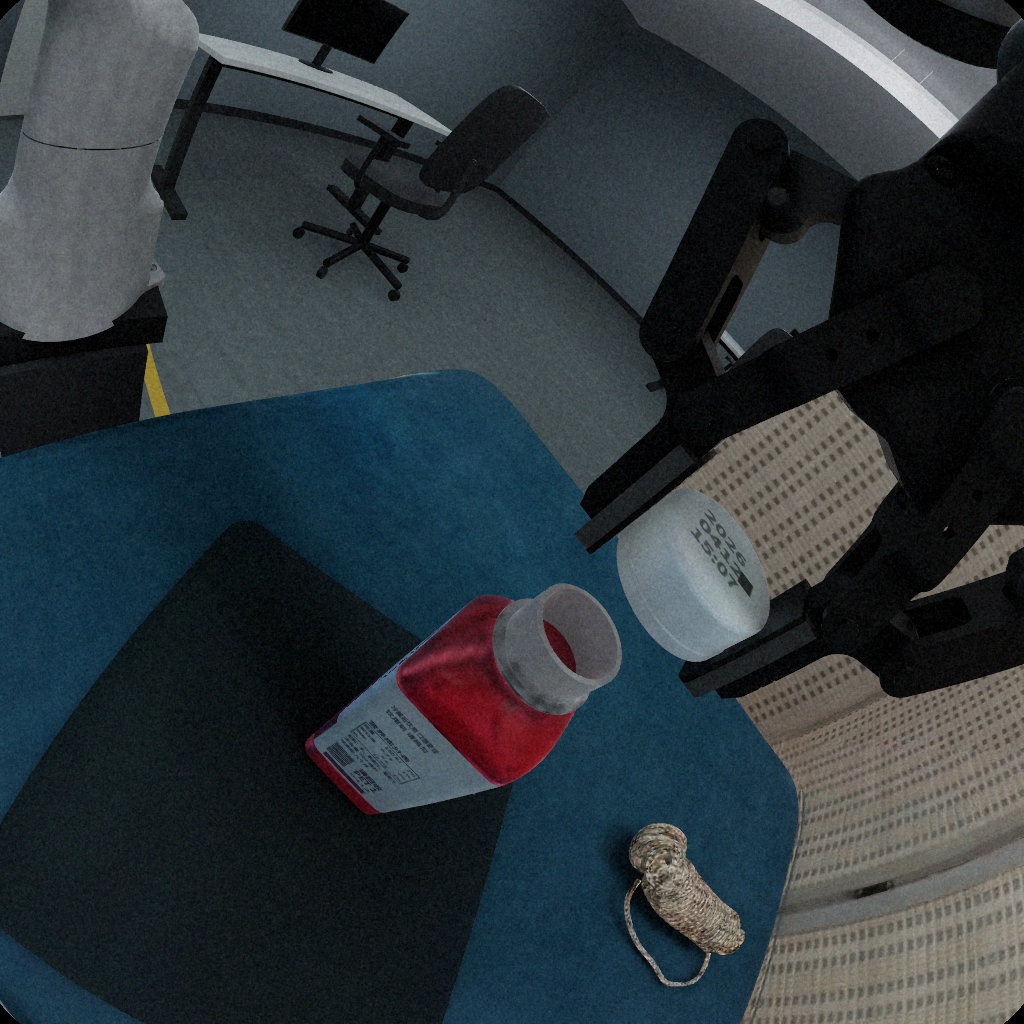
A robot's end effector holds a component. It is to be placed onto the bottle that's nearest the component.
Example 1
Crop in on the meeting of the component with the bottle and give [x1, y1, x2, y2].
[460, 500, 740, 780]
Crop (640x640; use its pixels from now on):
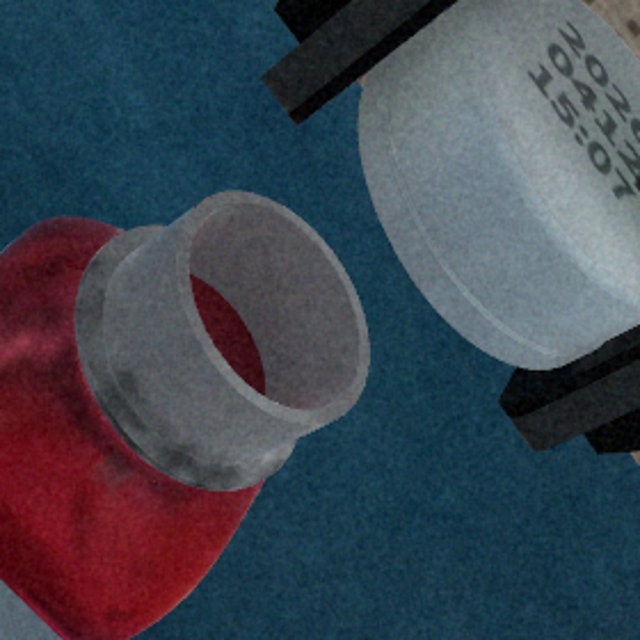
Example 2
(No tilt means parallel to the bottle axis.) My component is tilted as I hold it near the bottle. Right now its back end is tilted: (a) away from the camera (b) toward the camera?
b
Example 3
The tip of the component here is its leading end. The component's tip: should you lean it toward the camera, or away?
toward
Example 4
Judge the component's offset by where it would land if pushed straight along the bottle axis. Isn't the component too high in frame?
No
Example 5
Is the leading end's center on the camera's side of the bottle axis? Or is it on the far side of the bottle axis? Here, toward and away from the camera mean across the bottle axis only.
camera's side
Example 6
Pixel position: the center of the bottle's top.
[280, 302]
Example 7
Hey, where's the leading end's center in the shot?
[489, 201]
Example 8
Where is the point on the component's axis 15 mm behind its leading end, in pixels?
[592, 136]
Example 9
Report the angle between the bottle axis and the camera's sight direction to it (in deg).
52 degrees
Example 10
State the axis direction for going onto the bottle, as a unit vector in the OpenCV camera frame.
[-0.58, 0.56, 0.59]
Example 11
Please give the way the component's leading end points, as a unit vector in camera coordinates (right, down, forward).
[-0.53, 0.53, 0.66]
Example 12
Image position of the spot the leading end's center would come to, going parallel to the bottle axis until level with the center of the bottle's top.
[282, 328]
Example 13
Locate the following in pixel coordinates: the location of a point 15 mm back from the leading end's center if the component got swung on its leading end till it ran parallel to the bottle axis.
[594, 130]
